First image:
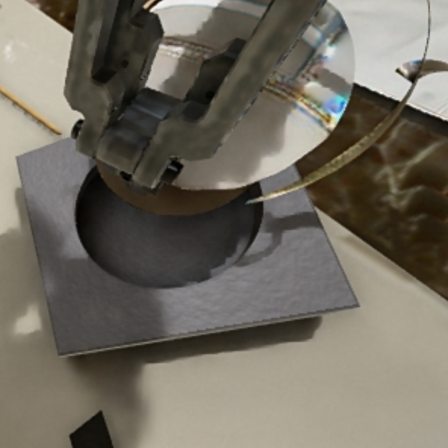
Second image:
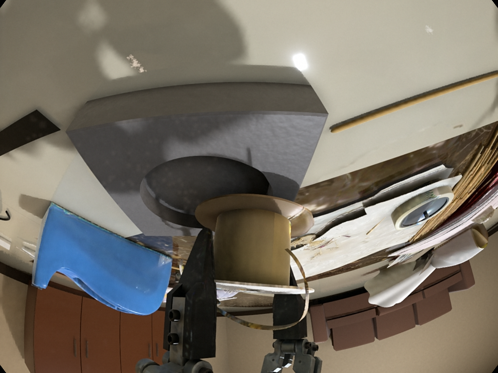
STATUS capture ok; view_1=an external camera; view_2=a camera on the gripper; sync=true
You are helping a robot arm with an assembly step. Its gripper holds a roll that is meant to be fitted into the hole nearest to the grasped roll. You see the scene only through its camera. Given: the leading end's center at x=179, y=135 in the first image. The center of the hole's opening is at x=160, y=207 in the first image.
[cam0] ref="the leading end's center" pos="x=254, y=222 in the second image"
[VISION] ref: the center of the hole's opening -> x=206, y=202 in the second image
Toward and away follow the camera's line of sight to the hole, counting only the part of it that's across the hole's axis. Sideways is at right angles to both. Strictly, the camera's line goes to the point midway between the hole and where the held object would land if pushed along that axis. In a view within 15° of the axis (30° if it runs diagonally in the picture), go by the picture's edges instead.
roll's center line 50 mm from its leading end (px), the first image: x=228, y=64
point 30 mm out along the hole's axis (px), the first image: x=171, y=177
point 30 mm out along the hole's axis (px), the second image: x=206, y=250
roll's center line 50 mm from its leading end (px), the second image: x=247, y=302
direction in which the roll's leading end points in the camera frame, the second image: [0.09, -0.85, 0.51]
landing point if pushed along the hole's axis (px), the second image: x=253, y=211
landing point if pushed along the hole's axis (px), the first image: x=175, y=145
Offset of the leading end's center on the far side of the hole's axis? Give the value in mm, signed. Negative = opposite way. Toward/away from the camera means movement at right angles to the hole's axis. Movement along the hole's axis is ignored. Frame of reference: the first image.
32.4
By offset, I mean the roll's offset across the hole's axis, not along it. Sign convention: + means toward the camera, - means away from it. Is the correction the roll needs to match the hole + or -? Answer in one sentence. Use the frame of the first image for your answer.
The correction is +.
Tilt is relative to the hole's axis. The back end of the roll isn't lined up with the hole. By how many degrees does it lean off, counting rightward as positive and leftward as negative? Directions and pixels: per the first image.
+9°
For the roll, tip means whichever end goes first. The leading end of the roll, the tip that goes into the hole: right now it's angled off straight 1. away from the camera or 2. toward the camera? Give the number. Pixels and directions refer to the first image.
1
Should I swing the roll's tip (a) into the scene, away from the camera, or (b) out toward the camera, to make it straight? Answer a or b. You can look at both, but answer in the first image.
b
